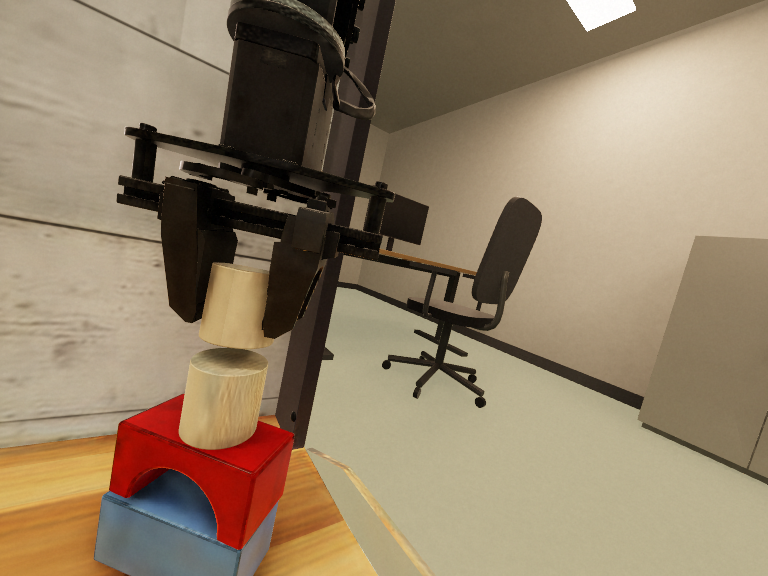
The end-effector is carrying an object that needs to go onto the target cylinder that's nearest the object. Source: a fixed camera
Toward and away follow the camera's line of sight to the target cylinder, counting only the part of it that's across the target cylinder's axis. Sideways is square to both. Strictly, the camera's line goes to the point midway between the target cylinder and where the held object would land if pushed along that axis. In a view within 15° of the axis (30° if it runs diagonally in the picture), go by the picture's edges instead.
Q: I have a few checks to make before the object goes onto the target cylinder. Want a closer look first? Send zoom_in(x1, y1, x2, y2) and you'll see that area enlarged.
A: zoom_in(160, 250, 310, 400)
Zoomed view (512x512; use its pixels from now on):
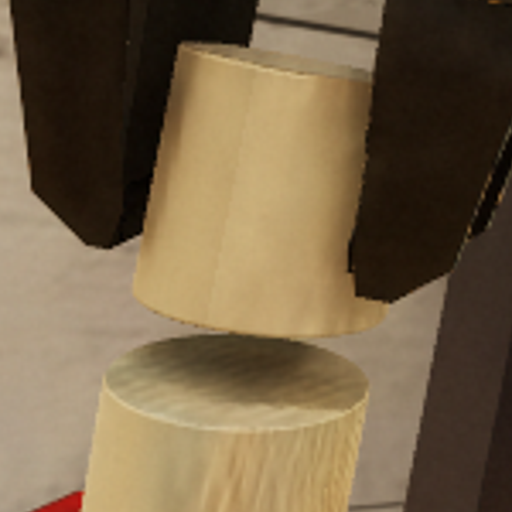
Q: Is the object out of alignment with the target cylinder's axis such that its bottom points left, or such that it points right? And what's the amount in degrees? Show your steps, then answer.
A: Bottom at (265,302)
20 mm back along its center line: (297,142)
If it were straight, that would be at (293,143)
The difference has a component of 3.7 px right
At about 9.09 px/mm, that's 3.7 / 9.09 = 0.4 mm
Its top leans asin(0.4 / 20) = 1° that way, so its bottom points left
Final answer: left, 1°
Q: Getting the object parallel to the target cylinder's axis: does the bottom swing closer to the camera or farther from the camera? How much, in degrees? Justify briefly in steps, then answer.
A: If it were straight, the object would be seen about 71° from end-on
It's seen about 74° from end-on
Its top leans 74 - 71 = 3° farther from the camera, so its bottom points closer to the camera
Final answer: farther, 3°
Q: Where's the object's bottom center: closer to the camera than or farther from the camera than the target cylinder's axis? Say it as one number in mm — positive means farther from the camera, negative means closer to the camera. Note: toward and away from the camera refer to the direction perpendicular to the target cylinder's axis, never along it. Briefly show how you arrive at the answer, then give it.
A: Bottom at (265,302), target cylinder at (244,374)
Gap along the axis ≈ 7.3 mm
Pushed straight on, it lands at (255,359)
Its miss has a component of 15.9 px farther from the camera
Scale that way ≈ 3.23 px/mm
Offset = 15.9 / 3.23 = 4.9 mm
Final answer: 4.9
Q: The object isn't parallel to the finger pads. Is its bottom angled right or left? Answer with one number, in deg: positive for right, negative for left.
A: 0
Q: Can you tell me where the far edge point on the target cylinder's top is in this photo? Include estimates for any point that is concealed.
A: (252,332)
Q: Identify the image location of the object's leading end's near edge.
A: (259,338)
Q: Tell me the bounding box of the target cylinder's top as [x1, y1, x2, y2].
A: [105, 331, 369, 426]
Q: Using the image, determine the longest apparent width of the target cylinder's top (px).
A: 265 px
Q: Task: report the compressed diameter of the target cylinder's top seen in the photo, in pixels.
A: 94 px
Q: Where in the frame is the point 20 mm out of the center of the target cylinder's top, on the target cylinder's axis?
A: (273,210)
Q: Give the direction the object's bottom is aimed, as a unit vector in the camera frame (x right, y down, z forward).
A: [-0.21, 0.98, 0.04]
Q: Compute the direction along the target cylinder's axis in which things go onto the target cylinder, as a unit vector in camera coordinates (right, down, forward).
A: [-0.21, 0.97, 0.10]
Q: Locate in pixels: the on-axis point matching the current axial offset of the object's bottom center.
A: (254,315)
